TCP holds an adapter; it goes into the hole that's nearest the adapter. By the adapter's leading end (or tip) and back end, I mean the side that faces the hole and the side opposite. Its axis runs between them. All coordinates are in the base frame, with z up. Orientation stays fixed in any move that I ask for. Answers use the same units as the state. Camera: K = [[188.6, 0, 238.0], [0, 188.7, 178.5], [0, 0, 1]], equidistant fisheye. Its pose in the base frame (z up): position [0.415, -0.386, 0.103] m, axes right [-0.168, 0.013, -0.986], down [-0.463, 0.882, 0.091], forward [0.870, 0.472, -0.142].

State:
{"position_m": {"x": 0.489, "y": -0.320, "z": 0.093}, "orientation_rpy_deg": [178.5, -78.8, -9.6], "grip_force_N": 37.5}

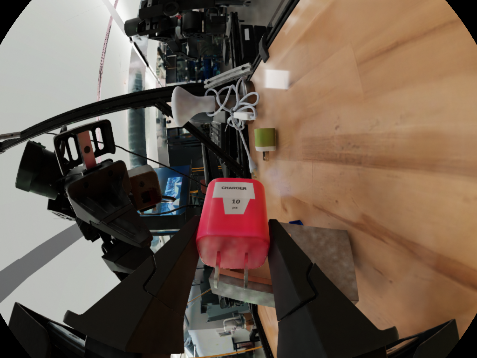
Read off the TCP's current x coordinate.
0.489

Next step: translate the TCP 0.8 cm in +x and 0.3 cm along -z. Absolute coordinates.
{"x": 0.497, "y": -0.320, "z": 0.090}

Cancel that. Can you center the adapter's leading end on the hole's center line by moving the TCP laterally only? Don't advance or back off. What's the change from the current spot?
{"x": 0.001, "y": 0.000, "z": -0.016}

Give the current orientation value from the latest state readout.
[178.5, -78.8, -9.6]
